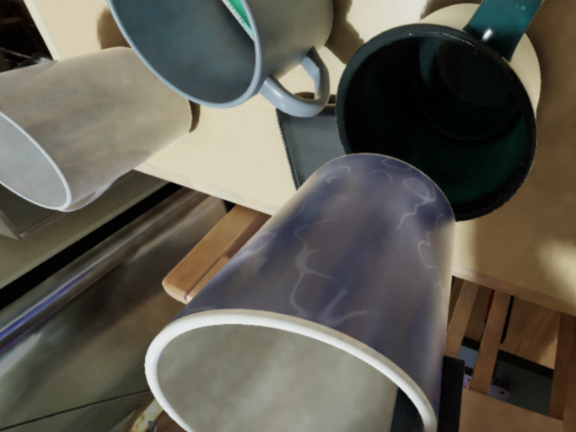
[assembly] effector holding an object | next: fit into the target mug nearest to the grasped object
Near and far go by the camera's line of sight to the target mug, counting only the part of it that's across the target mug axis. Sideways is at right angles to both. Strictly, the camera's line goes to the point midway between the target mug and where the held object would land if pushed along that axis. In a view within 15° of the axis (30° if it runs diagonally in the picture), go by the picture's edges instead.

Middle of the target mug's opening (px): (429, 140)
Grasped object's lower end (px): (377, 227)
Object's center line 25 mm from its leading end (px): (362, 260)
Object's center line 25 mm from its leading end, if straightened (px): (354, 263)
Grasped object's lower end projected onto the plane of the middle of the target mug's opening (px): (407, 182)
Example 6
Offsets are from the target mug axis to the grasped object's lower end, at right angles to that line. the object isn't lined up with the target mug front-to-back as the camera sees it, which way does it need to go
forward, toward the camera
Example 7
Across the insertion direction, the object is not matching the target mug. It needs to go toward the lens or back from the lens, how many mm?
Toward the lens, 30 mm.
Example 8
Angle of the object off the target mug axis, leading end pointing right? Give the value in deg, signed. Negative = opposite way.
-5
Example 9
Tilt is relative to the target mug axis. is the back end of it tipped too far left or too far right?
right
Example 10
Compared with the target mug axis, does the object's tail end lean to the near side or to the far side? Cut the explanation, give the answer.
Near side
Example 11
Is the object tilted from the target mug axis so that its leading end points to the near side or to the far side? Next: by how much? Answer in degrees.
10° to the far side
